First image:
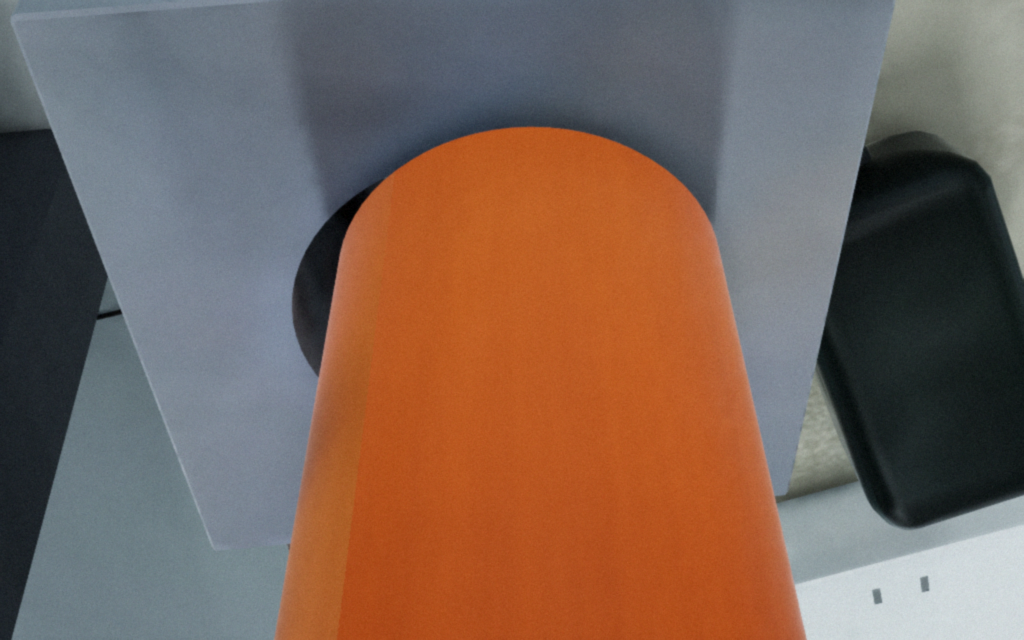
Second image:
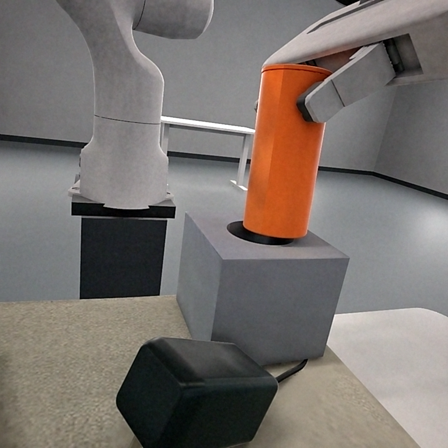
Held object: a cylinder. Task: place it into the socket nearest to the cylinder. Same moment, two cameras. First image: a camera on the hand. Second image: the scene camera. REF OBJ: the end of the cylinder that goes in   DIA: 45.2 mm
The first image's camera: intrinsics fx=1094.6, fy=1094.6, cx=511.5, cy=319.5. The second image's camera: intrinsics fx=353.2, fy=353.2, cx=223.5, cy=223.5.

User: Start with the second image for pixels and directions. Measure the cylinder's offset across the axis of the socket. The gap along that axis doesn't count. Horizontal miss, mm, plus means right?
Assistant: 9 mm
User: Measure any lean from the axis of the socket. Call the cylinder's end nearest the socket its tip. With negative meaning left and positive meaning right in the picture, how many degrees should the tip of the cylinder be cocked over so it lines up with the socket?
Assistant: -3.0°
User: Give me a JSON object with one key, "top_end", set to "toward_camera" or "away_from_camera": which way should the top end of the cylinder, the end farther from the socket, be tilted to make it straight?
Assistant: {"top_end": "toward_camera"}
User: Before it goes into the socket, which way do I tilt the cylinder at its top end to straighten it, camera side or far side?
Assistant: Camera side
